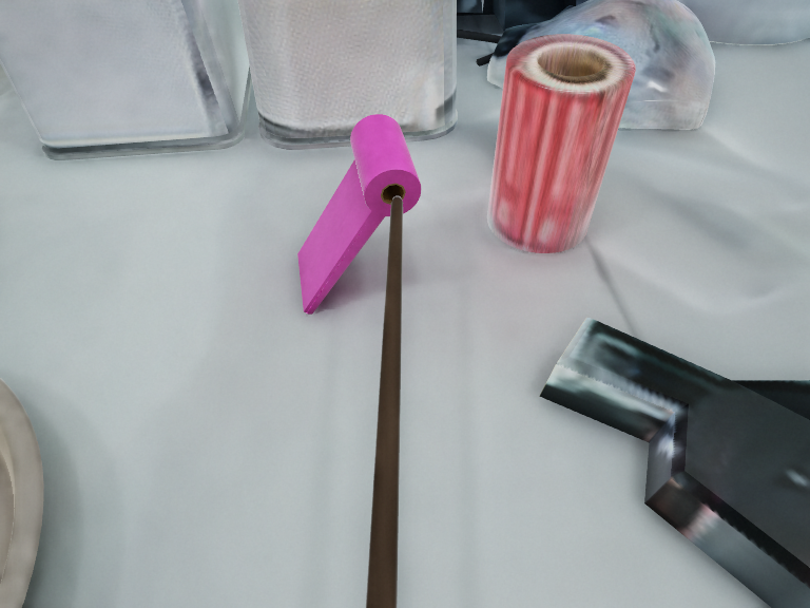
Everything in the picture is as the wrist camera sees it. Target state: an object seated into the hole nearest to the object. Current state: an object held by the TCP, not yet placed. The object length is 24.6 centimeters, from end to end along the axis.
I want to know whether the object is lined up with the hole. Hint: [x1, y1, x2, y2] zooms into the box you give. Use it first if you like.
[330, 140, 460, 270]
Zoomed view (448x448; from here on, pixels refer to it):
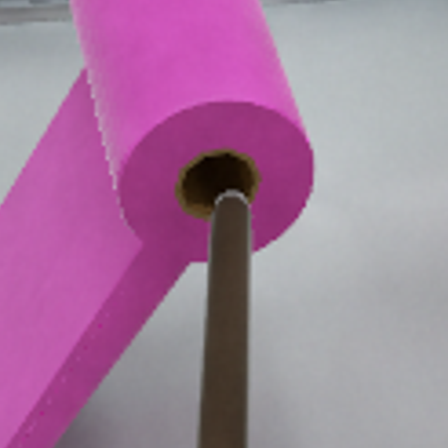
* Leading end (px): (232, 202)
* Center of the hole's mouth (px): (217, 184)
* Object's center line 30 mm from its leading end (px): (223, 425)
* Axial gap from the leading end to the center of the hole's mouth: 8 mm
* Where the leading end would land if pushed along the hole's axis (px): (217, 155)
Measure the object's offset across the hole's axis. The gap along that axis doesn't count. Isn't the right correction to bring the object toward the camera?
No
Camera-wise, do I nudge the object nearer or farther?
farther
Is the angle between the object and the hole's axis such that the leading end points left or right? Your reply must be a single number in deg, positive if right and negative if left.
13
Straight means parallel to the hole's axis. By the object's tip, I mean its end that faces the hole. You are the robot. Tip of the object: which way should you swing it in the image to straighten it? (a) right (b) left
b
